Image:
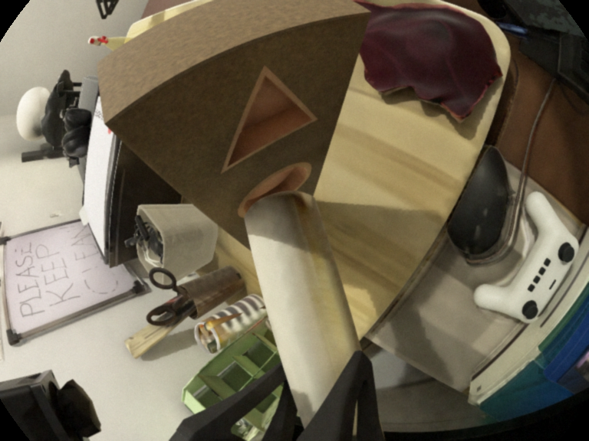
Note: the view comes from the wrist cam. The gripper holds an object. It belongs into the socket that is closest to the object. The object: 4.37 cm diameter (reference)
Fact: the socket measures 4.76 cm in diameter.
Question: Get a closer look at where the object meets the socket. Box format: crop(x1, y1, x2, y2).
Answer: crop(110, 101, 450, 441)
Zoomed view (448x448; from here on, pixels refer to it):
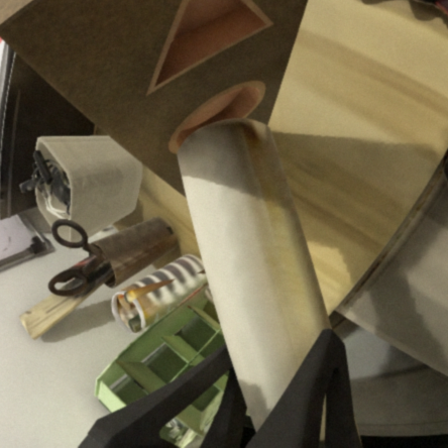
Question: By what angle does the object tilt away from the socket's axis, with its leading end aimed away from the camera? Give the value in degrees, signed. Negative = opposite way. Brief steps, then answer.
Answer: If it were straight, the object would be seen about 75° from end-on
It's seen about 68° from end-on
Its tail end leans 75 - 68 = 7° closer to the camera, so its leading end points farther from the camera
So: 7
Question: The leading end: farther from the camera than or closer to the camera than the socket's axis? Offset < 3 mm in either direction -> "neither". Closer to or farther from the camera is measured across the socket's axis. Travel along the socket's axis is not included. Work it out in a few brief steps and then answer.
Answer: Leading end at [222, 137], socket at [219, 119]
Gap along the axis ≈ 9.9 mm
Pushed straight in, it lands at [210, 120]
Its miss has a component of 4.1 px closer to the camera
Scale that way ≈ 0.67 px/mm
Offset = 4.1 / 0.67 = 6.1 mm
So: Closer
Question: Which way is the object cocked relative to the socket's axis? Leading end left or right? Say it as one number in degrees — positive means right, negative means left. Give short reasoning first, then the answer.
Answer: Leading end at [222, 137]
50 mm back along its center line: [252, 244]
If it were straight, that would be at [286, 228]
The difference has a component of 35.7 px left
At about 2.32 px/mm, that's 35.7 / 2.32 = 15.4 mm
Its tail end leans asin(15.4 / 50) = 18° that way, so its leading end points right
So: 18
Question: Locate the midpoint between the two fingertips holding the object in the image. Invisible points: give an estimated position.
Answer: [285, 340]
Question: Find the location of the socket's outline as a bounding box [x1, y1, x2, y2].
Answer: [176, 86, 259, 149]
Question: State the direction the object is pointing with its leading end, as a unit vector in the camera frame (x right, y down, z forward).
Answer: [-0.27, -0.92, 0.29]
